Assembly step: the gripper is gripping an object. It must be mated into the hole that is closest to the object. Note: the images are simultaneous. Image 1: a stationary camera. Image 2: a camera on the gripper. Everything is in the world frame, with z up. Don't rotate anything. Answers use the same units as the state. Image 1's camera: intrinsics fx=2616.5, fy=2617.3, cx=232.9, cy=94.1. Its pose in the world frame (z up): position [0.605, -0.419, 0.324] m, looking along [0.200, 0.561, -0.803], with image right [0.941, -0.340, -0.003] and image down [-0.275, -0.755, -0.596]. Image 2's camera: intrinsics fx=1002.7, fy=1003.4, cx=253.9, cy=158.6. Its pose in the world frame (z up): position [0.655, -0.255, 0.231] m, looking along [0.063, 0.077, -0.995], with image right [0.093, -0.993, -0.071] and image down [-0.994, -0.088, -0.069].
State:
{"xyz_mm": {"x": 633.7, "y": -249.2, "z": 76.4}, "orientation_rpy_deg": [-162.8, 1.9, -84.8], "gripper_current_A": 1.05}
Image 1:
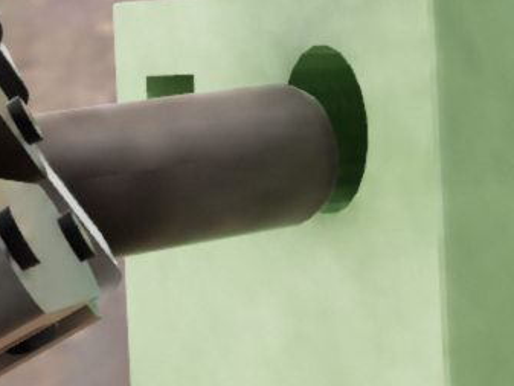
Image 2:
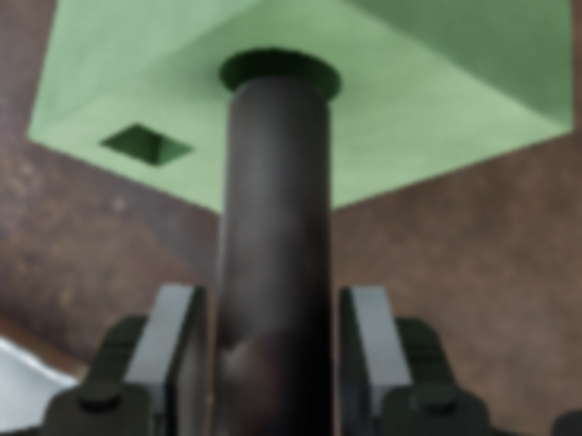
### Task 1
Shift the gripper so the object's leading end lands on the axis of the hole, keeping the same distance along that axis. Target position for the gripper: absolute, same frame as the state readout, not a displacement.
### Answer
{"x": 635.2, "y": -249.4, "z": 80.3}
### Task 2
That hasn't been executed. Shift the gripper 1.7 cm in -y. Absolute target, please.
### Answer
{"x": 633.7, "y": -266.2, "z": 76.4}
